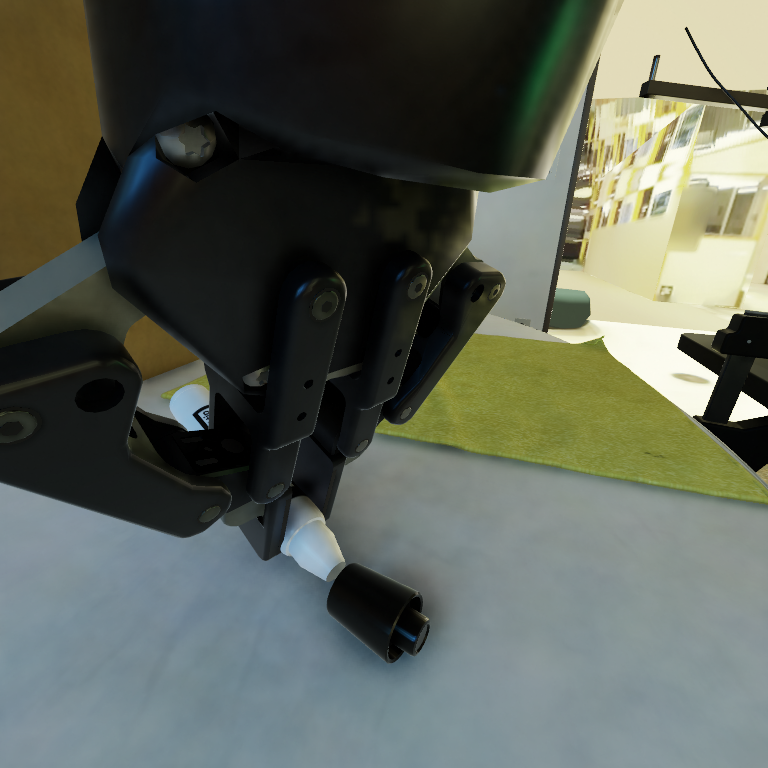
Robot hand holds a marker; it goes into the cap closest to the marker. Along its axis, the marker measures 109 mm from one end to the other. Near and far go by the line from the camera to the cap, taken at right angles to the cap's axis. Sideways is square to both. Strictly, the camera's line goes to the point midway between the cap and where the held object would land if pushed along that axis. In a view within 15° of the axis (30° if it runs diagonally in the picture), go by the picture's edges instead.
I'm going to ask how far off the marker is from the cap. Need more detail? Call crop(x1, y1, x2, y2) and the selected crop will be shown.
crop(270, 470, 430, 630)
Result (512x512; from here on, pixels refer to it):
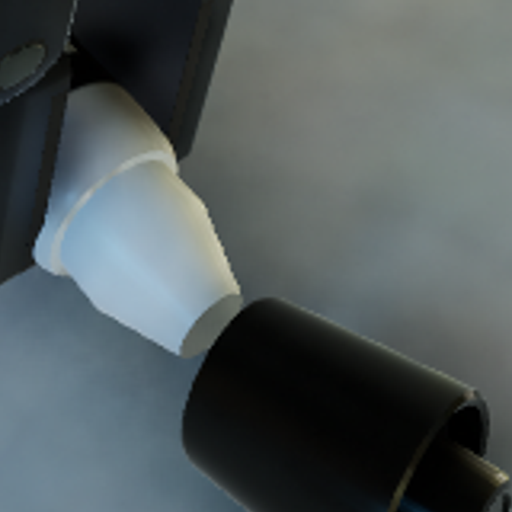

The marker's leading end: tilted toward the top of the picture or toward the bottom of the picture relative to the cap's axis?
down

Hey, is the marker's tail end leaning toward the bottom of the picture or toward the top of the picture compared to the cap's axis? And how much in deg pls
15° up

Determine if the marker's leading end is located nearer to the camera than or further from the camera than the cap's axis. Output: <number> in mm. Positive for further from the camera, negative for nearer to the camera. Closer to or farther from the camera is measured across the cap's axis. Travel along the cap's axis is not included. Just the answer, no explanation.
0.5

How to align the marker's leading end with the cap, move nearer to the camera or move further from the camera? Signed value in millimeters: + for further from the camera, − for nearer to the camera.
-0.5
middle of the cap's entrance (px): (237, 378)
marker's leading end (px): (211, 325)
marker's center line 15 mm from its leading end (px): (123, 222)
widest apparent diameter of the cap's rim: 167 px
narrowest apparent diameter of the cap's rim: 66 px
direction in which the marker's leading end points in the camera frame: [0.69, 0.49, -0.54]
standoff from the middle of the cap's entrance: 5.5 mm
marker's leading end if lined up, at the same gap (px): (194, 350)
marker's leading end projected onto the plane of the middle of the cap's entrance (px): (253, 351)
